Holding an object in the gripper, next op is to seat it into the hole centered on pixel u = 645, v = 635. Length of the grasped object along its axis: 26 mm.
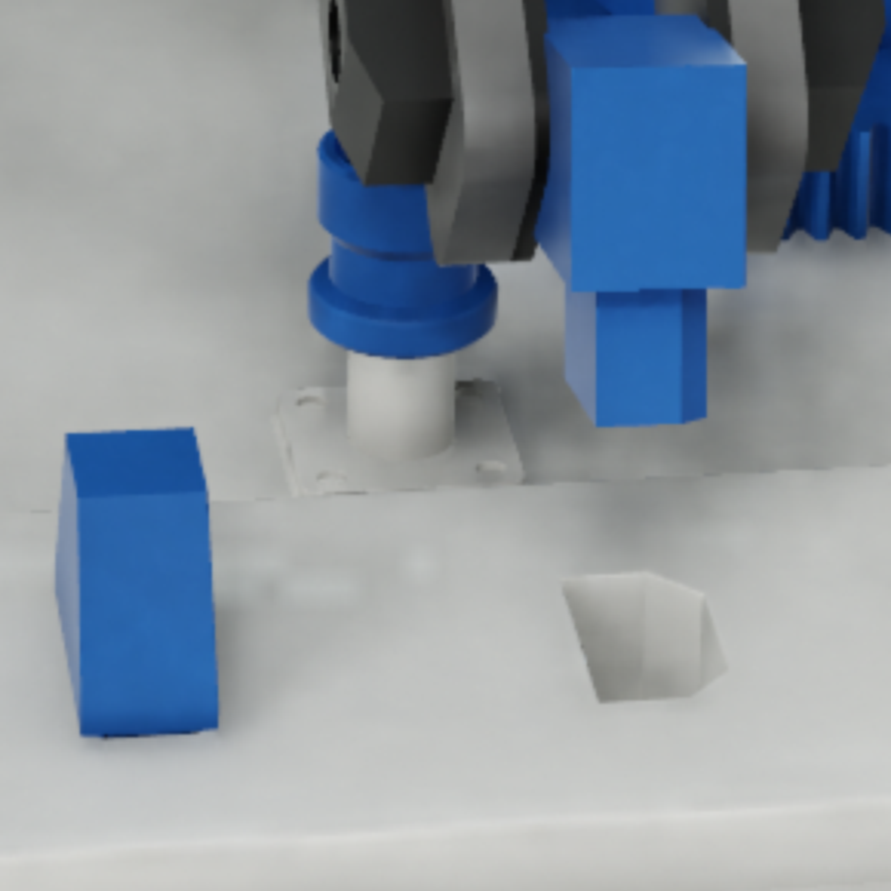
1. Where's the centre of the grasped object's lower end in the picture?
(636, 400)

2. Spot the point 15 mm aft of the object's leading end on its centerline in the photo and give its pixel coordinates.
(637, 192)

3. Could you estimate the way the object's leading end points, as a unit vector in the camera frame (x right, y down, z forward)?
[-0.01, 0.99, 0.16]

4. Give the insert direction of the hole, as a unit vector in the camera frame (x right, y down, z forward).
[-0.05, 0.91, 0.42]

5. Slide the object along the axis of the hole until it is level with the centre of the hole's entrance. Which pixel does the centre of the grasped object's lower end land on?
(626, 704)

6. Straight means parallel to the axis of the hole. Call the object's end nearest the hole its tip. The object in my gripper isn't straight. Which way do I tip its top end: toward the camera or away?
Toward the camera.

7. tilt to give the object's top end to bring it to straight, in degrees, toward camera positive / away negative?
+15°

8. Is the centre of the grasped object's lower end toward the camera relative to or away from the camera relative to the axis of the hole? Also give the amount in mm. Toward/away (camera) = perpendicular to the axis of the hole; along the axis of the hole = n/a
Toward, 10 mm

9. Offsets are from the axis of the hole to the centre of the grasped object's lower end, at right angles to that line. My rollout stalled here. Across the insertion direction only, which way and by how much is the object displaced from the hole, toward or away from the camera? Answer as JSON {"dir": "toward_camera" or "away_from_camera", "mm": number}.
{"dir": "toward_camera", "mm": 10}
